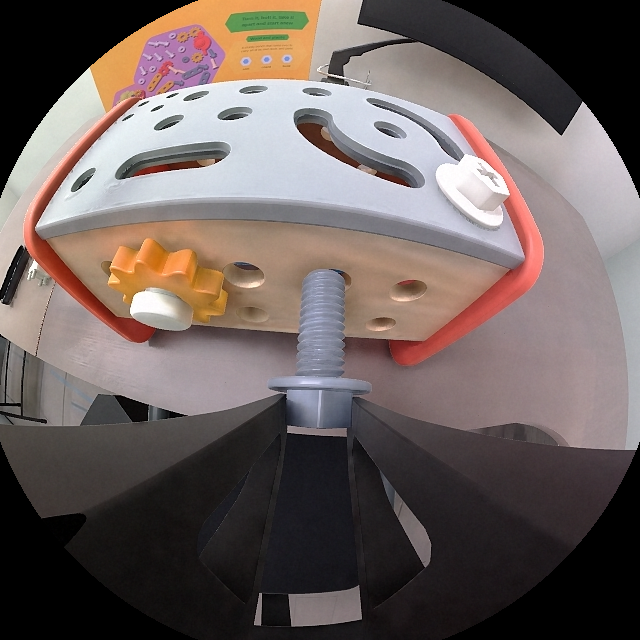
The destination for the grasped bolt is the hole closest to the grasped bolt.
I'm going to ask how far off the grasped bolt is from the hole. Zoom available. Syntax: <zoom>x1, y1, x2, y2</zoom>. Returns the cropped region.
<zoom>180, 170, 450, 440</zoom>
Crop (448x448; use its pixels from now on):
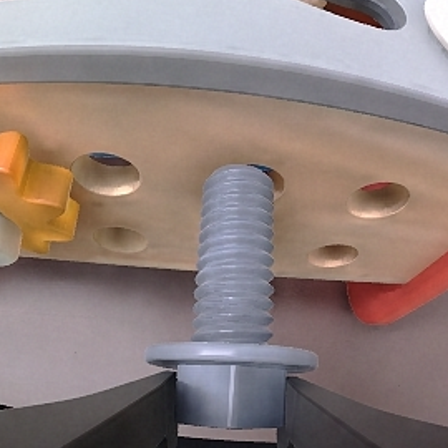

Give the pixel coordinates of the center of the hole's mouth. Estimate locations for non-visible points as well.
(249, 186)

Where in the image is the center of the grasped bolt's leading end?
(240, 179)

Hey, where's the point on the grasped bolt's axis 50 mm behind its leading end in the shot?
(231, 413)

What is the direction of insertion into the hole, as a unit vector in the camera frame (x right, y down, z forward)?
[0.02, -0.89, 0.45]

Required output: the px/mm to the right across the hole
4.1

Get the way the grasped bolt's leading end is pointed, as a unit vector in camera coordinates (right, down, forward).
[0.04, -0.93, 0.37]

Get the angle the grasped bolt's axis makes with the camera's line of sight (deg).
58°

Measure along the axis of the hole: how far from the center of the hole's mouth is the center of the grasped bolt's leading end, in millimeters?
2.5 mm

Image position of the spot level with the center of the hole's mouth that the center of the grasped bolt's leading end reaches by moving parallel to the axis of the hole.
(240, 170)

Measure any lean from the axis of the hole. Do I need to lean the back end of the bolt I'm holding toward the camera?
Yes.

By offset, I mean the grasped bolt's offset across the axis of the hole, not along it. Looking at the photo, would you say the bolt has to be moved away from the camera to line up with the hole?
Yes

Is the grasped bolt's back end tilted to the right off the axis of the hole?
no
